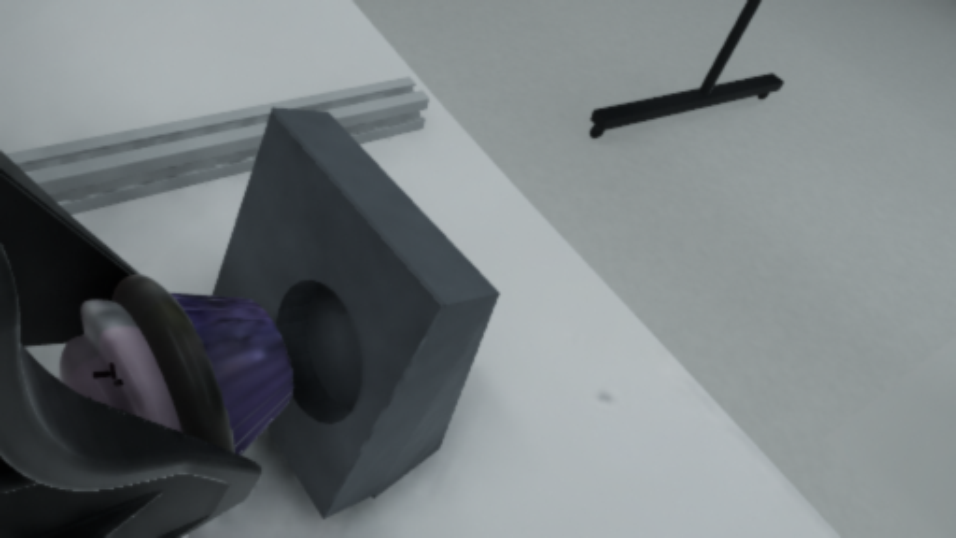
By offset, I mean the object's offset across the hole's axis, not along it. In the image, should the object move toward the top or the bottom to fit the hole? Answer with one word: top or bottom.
bottom
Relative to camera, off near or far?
Near
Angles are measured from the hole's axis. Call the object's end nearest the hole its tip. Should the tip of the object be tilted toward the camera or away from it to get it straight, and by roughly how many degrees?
Away from the camera, 10.9°
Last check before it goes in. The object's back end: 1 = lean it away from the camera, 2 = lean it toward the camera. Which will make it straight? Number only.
2
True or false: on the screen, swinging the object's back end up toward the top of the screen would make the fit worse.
False
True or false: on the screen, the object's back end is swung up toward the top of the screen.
False
